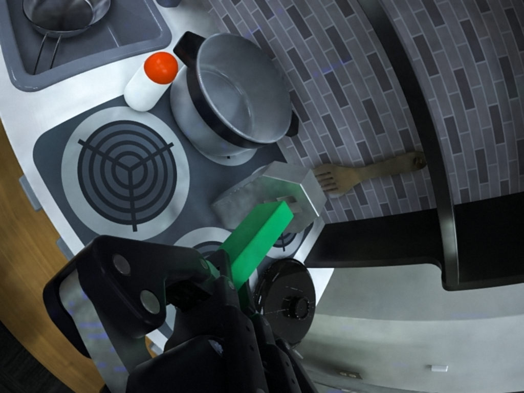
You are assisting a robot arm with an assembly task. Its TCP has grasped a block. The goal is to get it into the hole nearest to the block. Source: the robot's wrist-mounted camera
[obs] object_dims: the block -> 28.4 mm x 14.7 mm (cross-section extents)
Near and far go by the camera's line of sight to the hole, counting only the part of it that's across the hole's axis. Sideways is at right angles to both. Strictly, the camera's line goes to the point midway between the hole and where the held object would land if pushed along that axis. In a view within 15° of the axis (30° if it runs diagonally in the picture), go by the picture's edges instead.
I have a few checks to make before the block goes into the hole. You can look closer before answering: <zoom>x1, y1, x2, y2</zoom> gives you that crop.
<zoom>210, 160, 330, 280</zoom>
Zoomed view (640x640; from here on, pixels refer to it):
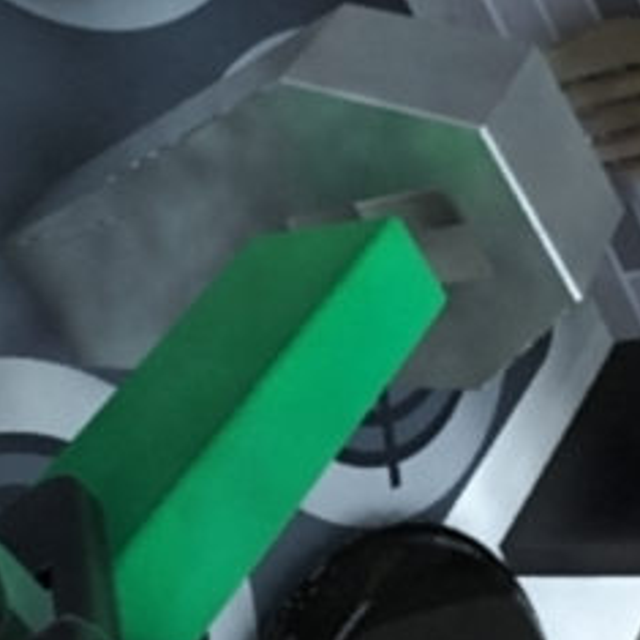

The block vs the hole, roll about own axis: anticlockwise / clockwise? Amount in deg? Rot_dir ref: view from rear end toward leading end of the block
0.0°

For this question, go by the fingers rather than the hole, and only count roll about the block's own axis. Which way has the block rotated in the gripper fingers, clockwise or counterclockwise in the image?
Clockwise

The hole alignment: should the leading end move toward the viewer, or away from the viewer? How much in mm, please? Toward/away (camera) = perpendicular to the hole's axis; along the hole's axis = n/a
4 mm away

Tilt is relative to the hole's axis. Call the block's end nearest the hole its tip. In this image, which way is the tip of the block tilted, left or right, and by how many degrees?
Right, 3.2 degrees

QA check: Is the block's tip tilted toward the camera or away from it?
The tip is tilted 2.5° toward the camera.

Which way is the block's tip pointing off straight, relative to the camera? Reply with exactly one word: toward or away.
toward

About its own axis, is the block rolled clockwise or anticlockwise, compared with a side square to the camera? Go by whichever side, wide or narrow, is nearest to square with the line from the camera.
clockwise
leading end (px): (347, 265)
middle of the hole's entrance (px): (386, 246)
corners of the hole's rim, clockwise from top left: (282, 218), (442, 183), (496, 275), (336, 300)
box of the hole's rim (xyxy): [282, 183, 496, 300]
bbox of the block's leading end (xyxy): [249, 209, 453, 313]
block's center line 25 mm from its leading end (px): (246, 391)
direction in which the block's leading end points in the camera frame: [0.53, -0.60, 0.60]
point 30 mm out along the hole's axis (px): (286, 394)
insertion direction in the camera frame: [0.47, -0.60, 0.64]
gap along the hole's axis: 10 mm
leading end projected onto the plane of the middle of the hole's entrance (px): (378, 220)
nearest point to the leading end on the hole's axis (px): (356, 291)
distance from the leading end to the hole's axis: 5 mm
